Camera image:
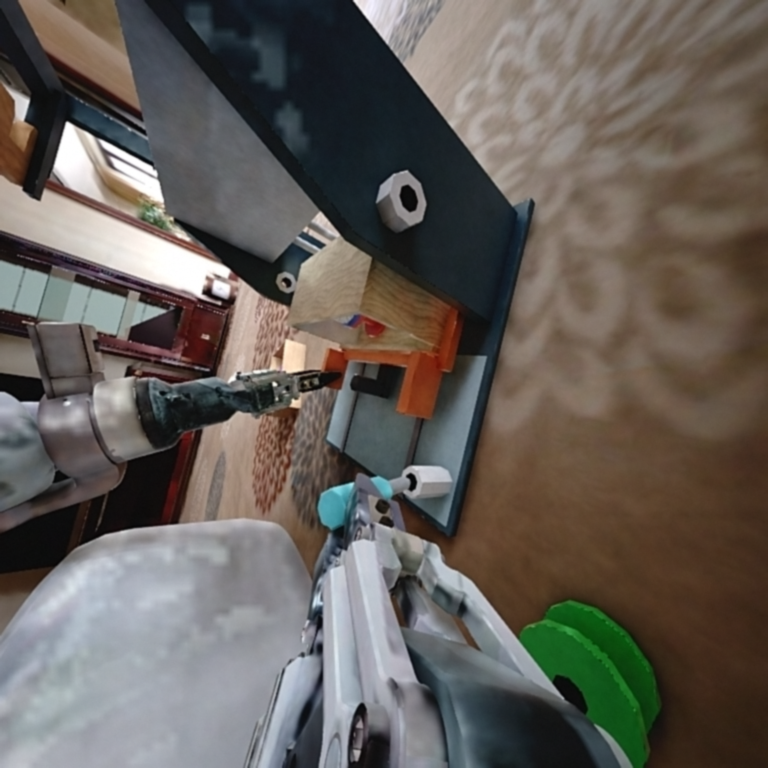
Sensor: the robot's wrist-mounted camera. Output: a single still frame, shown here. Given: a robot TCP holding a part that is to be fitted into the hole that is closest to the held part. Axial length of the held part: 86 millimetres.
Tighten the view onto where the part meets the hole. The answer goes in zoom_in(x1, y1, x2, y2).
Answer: zoom_in(360, 420, 460, 520)
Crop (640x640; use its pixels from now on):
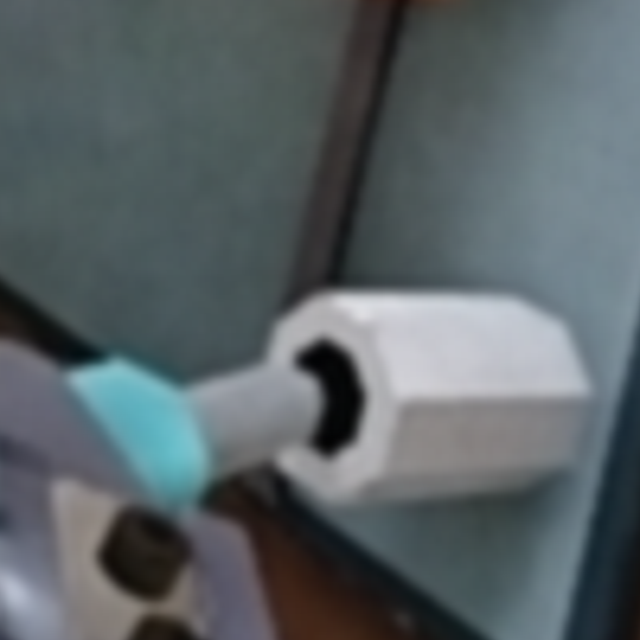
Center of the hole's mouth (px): (325, 396)
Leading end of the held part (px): (303, 398)
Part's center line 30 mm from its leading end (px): (180, 441)
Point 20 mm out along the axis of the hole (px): (199, 400)
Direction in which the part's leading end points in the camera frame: [0.50, 0.18, 0.85]
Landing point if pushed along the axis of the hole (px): (335, 397)
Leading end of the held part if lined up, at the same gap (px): (293, 397)

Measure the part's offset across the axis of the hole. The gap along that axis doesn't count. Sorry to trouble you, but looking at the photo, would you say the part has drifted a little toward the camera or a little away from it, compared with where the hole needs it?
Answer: toward

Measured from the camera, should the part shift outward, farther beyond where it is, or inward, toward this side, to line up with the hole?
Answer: Outward

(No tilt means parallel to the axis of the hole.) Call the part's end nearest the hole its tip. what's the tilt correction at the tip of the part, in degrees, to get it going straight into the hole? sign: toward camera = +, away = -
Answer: +21°

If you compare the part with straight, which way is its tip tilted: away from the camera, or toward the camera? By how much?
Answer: Away from the camera, 21 degrees

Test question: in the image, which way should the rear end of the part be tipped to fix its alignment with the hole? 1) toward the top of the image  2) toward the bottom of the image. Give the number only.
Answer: 1

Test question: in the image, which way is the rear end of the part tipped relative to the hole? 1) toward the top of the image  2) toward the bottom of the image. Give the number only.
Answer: 2
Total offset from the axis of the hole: 2 mm
